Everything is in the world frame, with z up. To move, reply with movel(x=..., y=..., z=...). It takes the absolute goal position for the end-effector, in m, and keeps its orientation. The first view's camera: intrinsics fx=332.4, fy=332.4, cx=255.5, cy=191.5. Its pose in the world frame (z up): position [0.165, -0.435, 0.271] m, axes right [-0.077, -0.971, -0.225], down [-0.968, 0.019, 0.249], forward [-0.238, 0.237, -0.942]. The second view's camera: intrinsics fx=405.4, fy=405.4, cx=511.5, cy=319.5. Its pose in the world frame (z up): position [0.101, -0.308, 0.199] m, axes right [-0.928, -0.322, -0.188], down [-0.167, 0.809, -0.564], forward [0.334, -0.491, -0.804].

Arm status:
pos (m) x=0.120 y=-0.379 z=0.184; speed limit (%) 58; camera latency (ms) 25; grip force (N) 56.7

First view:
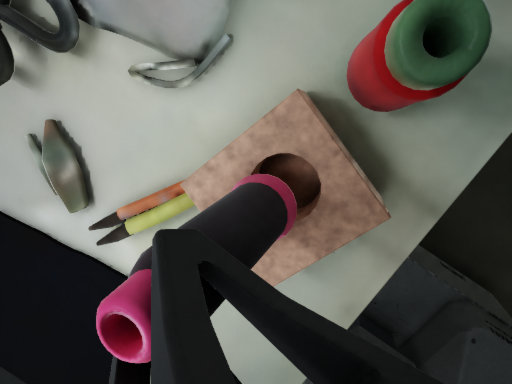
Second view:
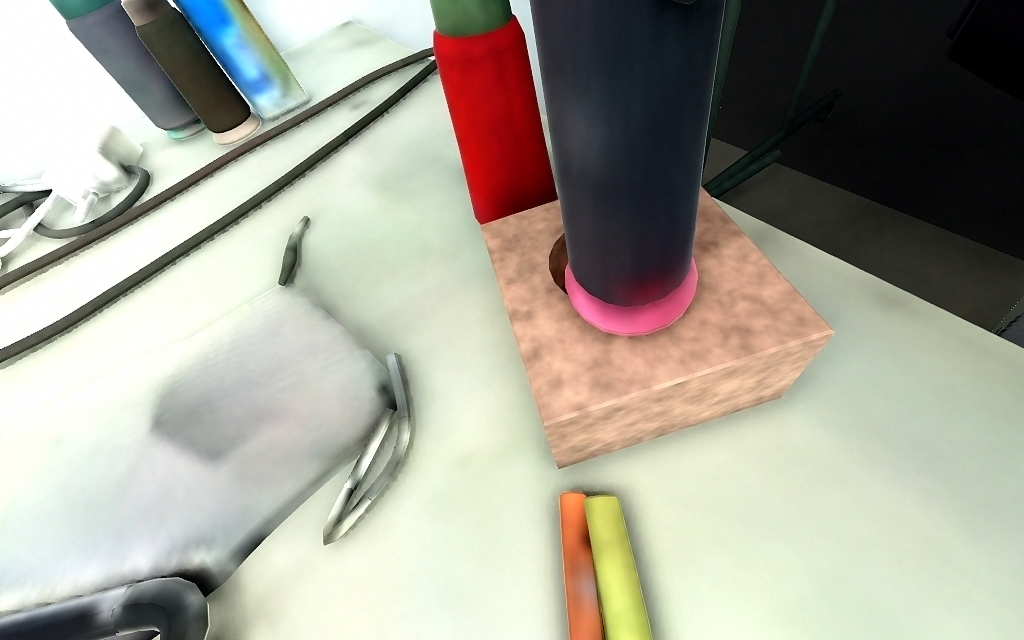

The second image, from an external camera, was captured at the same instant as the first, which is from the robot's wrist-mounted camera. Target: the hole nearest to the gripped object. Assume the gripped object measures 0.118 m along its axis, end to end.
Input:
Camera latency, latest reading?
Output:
25 ms
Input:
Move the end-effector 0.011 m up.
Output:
movel(x=0.120, y=-0.379, z=0.195)
